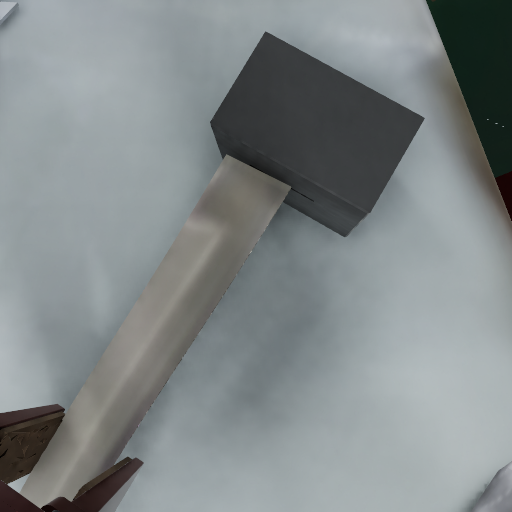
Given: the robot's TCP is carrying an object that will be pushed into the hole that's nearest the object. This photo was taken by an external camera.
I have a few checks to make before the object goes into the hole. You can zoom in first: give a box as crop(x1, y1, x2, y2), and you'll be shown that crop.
crop(100, 60, 380, 340)
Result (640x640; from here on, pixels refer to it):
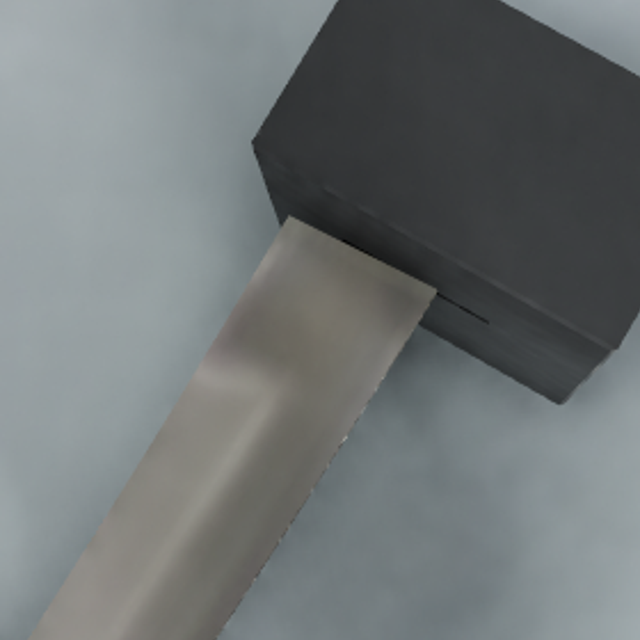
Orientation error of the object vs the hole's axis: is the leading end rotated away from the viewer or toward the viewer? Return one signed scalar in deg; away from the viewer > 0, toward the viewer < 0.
-2.0
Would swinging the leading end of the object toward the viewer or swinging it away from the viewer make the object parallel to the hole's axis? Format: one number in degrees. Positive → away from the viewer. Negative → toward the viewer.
2.0
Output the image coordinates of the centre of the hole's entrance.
(414, 281)
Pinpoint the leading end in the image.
(364, 249)
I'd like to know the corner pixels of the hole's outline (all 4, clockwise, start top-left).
(341, 237), (489, 322), (488, 324), (341, 240)
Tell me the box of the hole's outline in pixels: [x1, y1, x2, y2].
[341, 237, 489, 324]
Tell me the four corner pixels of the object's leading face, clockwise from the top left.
(293, 208), (437, 289), (437, 291), (294, 210)
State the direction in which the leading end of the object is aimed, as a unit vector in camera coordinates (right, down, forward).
[0.51, -0.86, 0.03]
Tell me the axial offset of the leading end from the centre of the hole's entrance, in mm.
0.3
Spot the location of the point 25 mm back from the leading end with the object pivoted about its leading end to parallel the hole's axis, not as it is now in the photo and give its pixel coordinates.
(277, 395)
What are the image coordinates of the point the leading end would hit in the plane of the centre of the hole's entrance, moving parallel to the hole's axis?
(365, 248)
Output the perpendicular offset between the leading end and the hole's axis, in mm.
8.9
